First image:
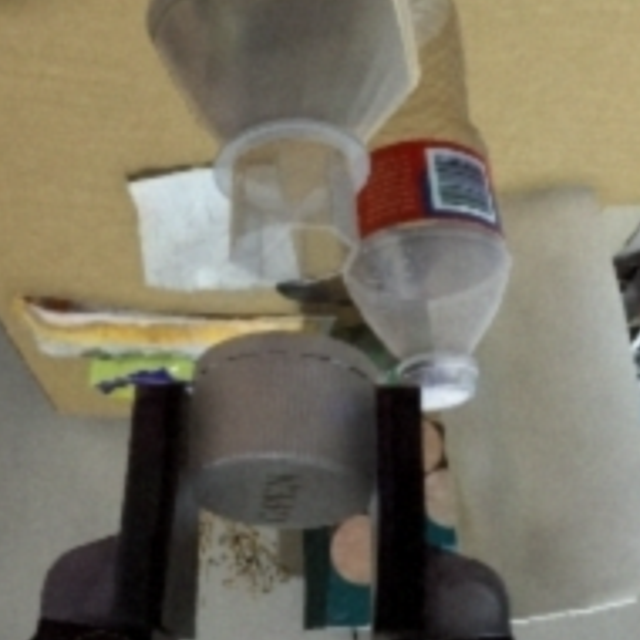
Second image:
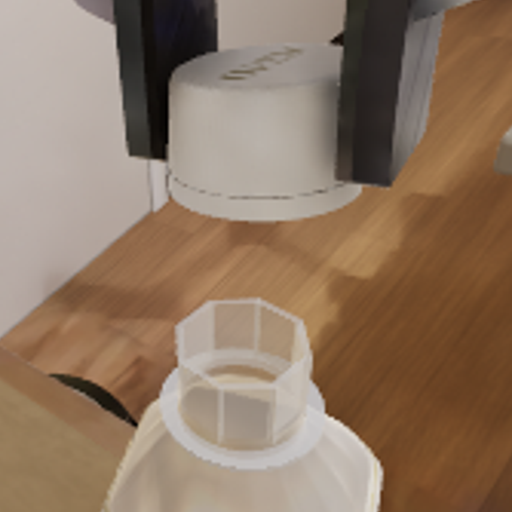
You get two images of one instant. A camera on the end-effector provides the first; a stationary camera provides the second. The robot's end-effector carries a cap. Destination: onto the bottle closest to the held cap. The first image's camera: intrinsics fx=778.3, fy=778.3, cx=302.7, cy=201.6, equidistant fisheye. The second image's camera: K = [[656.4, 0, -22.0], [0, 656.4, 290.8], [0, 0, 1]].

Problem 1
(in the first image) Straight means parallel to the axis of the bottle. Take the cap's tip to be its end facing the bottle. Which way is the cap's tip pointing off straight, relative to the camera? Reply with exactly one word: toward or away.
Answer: away
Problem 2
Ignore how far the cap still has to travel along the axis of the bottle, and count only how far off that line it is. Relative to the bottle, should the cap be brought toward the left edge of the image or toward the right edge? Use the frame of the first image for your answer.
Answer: It should be brought toward the right edge.
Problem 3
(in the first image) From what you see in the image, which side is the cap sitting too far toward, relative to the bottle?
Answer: The left
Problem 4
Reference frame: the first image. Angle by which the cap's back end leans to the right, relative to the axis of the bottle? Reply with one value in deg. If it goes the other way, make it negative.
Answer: -4
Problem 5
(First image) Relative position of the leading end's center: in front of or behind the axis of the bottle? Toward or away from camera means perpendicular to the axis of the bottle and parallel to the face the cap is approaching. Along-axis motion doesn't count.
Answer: In front
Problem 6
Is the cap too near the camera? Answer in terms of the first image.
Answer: Yes
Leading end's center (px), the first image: (286, 381)
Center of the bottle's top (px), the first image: (294, 255)
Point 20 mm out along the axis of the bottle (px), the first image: (297, 350)
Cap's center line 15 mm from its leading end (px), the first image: (281, 463)
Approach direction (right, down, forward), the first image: [-0.03, -0.84, 0.55]
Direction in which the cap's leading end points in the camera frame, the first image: [0.04, -0.73, 0.68]
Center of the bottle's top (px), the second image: (241, 341)
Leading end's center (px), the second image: (260, 184)
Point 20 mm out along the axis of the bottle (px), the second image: (243, 263)
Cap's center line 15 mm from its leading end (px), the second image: (265, 100)
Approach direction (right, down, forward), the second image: [0.23, 0.74, 0.63]
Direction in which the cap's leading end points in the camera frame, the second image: [0.17, 0.85, 0.50]
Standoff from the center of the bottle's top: 29.6 mm
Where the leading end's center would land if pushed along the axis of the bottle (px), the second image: (255, 305)
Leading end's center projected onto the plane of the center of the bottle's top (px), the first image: (282, 228)
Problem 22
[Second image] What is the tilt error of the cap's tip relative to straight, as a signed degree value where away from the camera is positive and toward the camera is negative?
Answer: -11°
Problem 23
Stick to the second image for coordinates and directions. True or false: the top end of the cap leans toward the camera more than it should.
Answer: False
